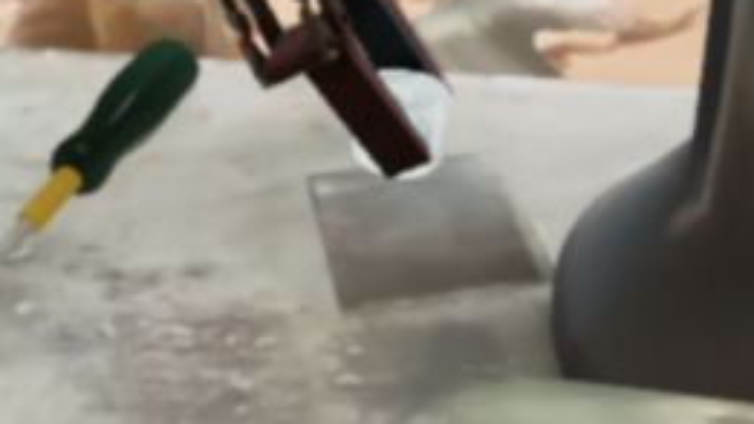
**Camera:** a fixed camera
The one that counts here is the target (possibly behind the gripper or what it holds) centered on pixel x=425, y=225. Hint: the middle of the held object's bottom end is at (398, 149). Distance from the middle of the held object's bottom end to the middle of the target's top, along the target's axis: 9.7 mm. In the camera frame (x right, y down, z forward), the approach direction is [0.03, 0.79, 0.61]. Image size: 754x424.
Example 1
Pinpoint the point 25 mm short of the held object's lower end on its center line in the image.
(403, 99)
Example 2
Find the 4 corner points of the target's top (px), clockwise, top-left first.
(303, 172), (497, 149), (564, 285), (341, 315)
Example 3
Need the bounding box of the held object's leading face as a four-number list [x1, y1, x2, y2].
[352, 123, 444, 177]
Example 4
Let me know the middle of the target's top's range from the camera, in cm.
46.8 cm
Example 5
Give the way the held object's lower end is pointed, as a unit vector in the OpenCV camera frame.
[-0.03, 0.79, 0.62]
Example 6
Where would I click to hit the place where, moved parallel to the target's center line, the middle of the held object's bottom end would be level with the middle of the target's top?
(397, 168)
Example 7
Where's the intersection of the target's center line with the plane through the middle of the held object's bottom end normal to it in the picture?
(426, 206)
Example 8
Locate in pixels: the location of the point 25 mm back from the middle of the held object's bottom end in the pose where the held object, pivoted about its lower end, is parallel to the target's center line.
(399, 99)
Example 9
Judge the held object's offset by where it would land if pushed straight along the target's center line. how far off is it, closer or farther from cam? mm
farther, 37 mm
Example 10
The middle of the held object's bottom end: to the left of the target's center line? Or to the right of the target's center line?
left
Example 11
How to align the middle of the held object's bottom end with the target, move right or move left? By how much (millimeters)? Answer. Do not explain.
right, 12 mm
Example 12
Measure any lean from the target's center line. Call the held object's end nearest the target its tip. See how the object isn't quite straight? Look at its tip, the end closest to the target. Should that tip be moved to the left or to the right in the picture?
Right
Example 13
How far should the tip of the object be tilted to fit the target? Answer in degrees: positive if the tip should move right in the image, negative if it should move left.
+4°
